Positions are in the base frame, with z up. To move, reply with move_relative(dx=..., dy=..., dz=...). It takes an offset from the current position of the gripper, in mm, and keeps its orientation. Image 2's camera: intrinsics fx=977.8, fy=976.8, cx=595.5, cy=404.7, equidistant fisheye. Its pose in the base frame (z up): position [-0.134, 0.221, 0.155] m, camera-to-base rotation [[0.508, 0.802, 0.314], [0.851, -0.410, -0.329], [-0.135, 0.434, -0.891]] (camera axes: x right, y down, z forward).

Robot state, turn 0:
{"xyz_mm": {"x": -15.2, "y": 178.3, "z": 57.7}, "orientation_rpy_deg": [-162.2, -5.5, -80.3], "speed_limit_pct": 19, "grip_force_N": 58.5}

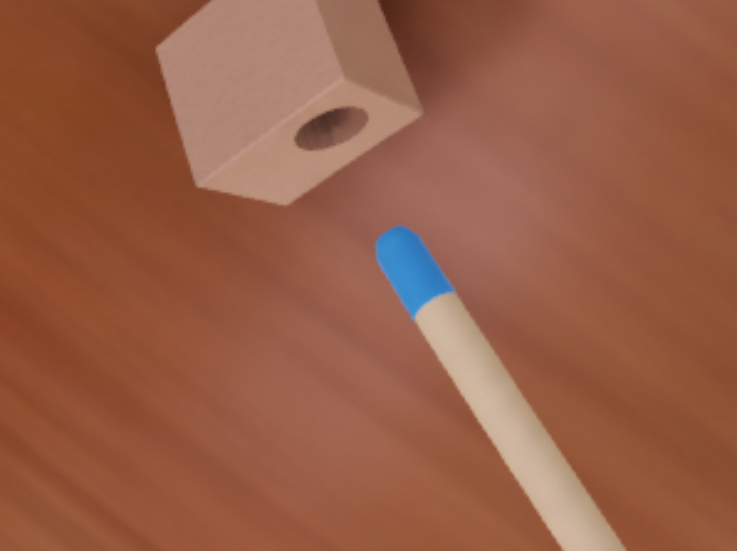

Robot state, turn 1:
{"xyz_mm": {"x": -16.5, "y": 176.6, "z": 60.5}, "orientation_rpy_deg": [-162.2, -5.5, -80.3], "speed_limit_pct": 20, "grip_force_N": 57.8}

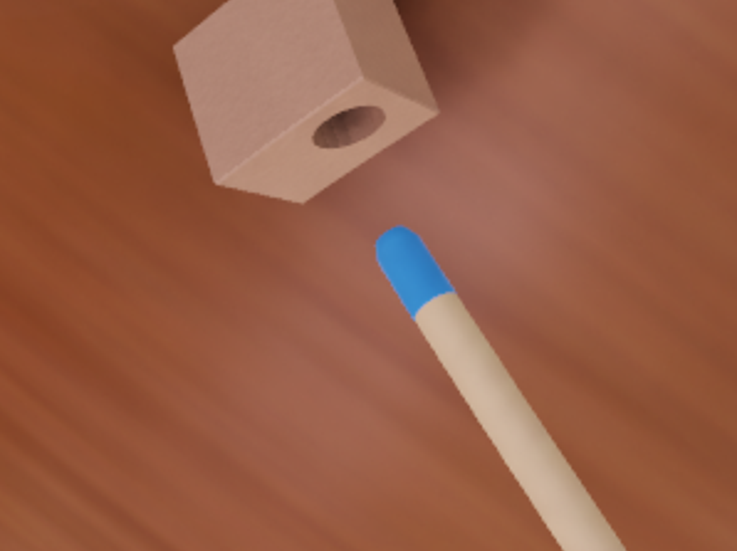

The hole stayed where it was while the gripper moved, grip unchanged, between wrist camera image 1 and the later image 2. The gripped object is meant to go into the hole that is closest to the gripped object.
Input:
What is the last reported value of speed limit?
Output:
20%
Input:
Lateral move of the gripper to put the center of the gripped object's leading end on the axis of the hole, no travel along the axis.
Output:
move_relative(dx=1.1, dy=-1.1, dz=-2.3)
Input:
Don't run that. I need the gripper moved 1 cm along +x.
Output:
move_relative(dx=10.0, dy=0.0, dz=0.0)
